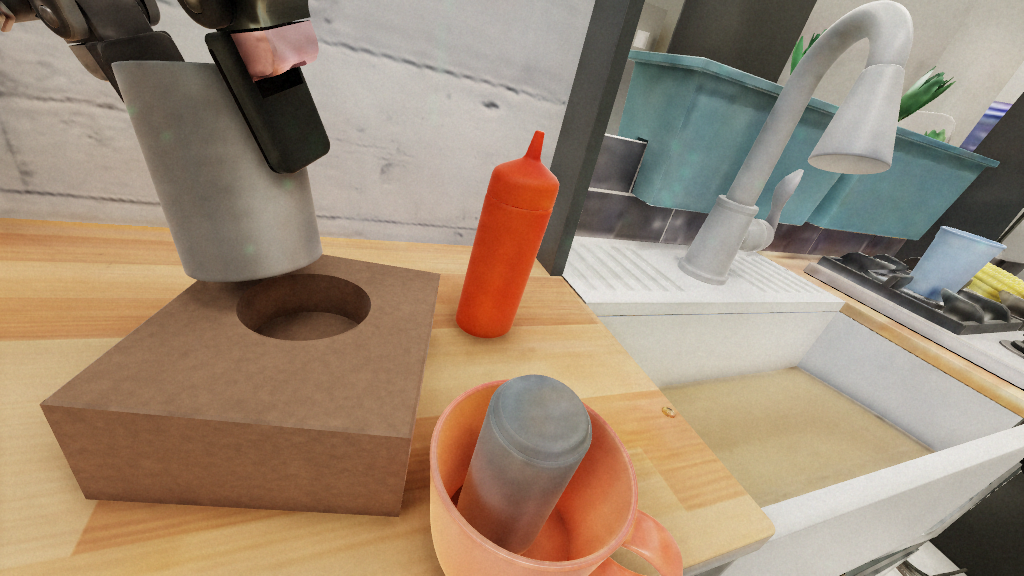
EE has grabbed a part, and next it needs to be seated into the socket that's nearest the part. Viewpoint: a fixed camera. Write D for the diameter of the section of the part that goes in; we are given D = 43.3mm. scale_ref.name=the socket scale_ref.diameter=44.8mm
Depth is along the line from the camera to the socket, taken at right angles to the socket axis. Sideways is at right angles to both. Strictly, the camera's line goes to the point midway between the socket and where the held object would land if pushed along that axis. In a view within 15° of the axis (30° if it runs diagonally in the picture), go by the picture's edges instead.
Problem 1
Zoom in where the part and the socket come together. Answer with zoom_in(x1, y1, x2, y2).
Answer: zoom_in(20, 0, 440, 420)
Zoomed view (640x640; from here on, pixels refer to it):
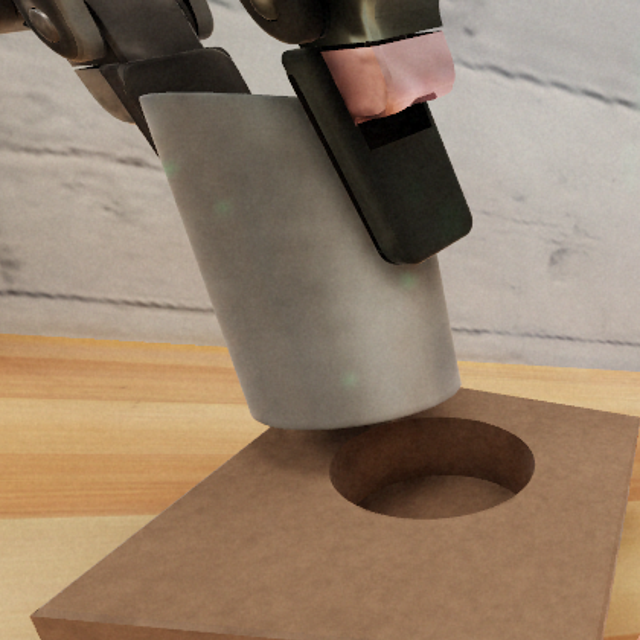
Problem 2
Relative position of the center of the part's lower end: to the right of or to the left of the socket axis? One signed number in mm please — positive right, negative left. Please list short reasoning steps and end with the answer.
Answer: Leading end at (363, 396), socket at (439, 462)
Gap along the axis ≈ 11.6 mm
Pushed straight in, it lands at (367, 437)
Its miss has a component of 69.7 px left
Scale that way ≈ 4.64 px/mm
Offset = 69.7 / 4.64 = 15.0 mm
So: -15.0
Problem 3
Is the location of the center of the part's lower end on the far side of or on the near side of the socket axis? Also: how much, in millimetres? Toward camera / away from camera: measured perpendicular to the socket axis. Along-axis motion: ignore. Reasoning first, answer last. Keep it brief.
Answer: Leading end at (363, 396), socket at (439, 462)
Gap along the axis ≈ 11.6 mm
Pushed straight in, it lands at (367, 437)
Its miss has a component of 28.6 px to the far side
Scale that way ≈ 2.16 px/mm
Offset = 28.6 / 2.16 = 13.2 mm
So: 13.2 mm to the far side
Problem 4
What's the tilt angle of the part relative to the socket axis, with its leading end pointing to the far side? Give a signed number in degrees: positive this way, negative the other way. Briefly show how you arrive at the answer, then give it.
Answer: If it were straight, the part would be seen about 62° from end-on
It's seen about 73° from end-on
Its top leans 73 - 62 = 11° to the far side, so its leading end points to the near side
So: -11
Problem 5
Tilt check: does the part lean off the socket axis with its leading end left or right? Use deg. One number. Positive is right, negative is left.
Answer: +8
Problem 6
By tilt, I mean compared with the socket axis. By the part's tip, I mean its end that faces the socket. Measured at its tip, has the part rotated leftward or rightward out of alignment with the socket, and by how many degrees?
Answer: Rightward, 8°
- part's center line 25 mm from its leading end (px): (336, 291)
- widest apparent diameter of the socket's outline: 206 px
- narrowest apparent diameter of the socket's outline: 102 px
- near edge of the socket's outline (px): (446, 518)
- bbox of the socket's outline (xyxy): [329, 417, 534, 519]
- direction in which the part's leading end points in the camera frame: [-0.01, 0.92, 0.40]
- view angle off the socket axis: 56°
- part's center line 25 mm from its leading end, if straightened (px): (354, 296)
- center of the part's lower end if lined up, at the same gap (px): (438, 421)
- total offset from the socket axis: 20.1 mm
